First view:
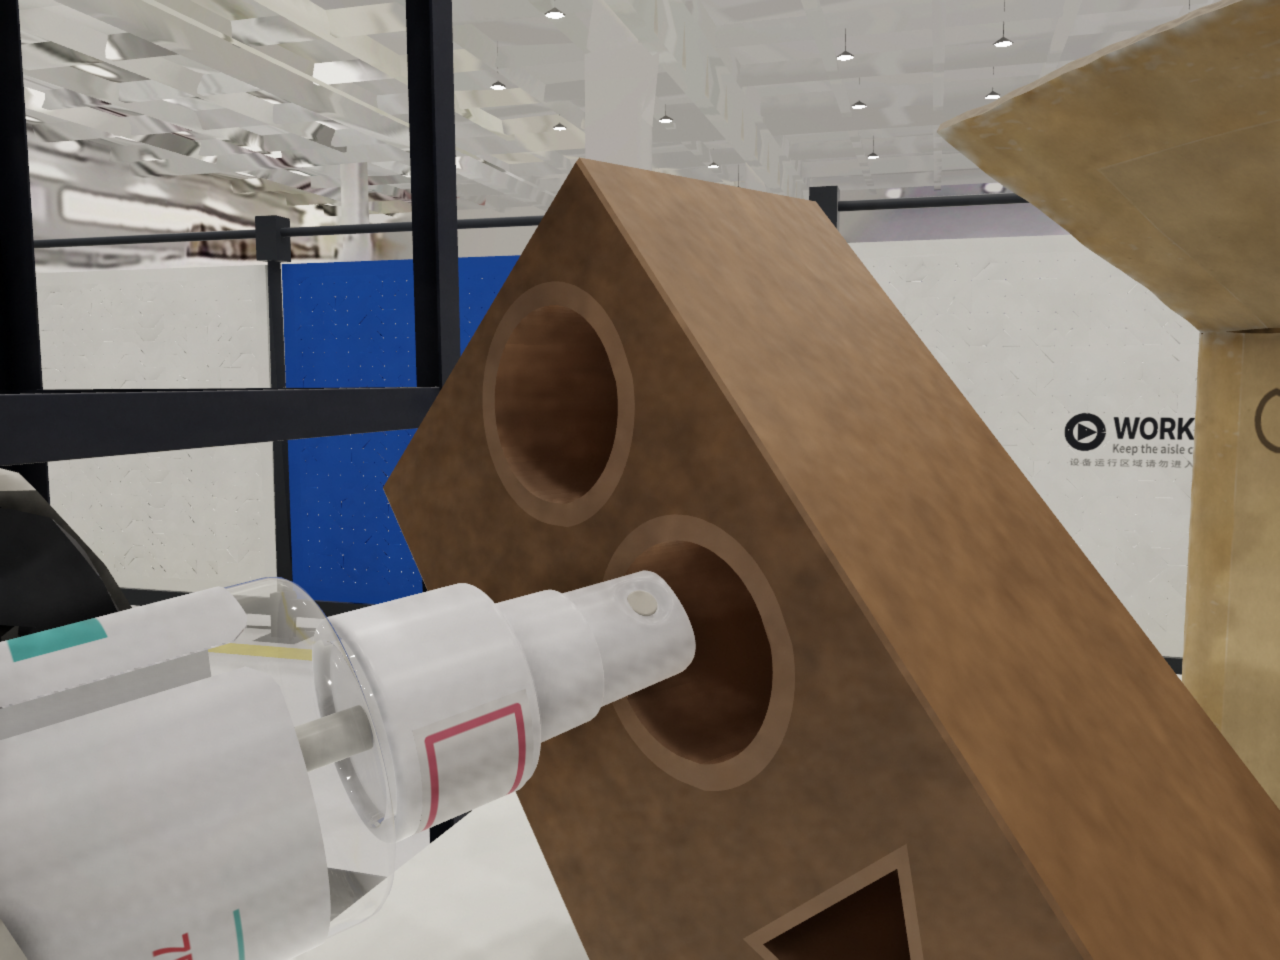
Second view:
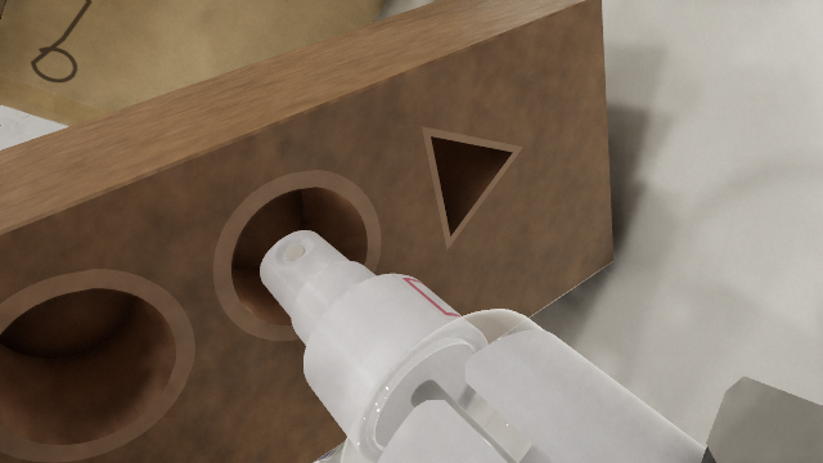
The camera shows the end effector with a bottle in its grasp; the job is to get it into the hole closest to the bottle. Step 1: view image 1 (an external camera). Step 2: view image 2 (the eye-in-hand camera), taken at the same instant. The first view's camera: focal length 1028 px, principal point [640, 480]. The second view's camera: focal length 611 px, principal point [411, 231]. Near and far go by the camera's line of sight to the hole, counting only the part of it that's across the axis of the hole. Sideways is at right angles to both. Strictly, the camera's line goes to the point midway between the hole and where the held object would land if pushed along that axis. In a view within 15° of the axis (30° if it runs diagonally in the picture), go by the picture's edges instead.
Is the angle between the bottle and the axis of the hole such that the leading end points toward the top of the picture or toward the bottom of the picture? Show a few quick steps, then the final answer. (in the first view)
Leading end at [664, 620]
50 mm back along its center line: [306, 747]
If it were straight, that would be at [323, 696]
The difference has a component of 46.0 px toward the bottom of the picture
At about 9.38 px/mm, that's 46.0 / 9.38 = 4.9 mm
Its back end leans asin(4.9 / 50) = 6° that way, so its leading end points toward the top of the picture
Answer: Up
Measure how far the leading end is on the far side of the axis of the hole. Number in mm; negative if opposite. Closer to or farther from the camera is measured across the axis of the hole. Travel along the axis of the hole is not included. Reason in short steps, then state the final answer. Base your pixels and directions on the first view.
The first view: leading end at [664, 620], hole at [685, 651]
The second view: leading end at [291, 259], hole at [303, 258]
Let g be the gap along the axis, d the offset away from the first view's camera, and s the offset downward in the first view
s ≈ -4.9 mm
In the first view it looks 1.7 mm out along the axis: 0.73 g + 0.69 d + 0.02 s = 1.7
In the second view it looks 1.7 mm across the axis (down is positive): 0.76 d - 0.65 s = 1.7
Solving: g = 4.3 mm, d = -2.0 mm
Answer: -2.0
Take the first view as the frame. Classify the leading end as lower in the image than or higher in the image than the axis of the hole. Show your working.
Leading end at [664, 620], hole at [685, 651]
Gap along the axis ≈ 4.3 mm
Pushed straight in, it lands at [686, 615]
Its miss has a component of 35.2 px toward the top of the picture
Scale that way ≈ 7.18 px/mm
Offset = 35.2 / 7.18 = 4.9 mm
Answer: Higher
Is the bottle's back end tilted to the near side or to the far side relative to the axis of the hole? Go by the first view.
Far side
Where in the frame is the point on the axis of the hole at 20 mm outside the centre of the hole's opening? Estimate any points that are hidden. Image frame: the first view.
[576, 679]
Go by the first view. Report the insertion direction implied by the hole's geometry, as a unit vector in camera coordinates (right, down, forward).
[0.73, -0.07, 0.68]
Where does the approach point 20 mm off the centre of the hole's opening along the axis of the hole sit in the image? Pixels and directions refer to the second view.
[348, 294]
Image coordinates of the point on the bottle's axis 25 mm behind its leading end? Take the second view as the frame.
[359, 328]
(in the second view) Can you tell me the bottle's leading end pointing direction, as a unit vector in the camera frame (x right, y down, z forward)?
[-0.61, -0.46, 0.64]
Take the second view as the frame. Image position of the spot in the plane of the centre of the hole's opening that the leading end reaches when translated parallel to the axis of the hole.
[283, 252]
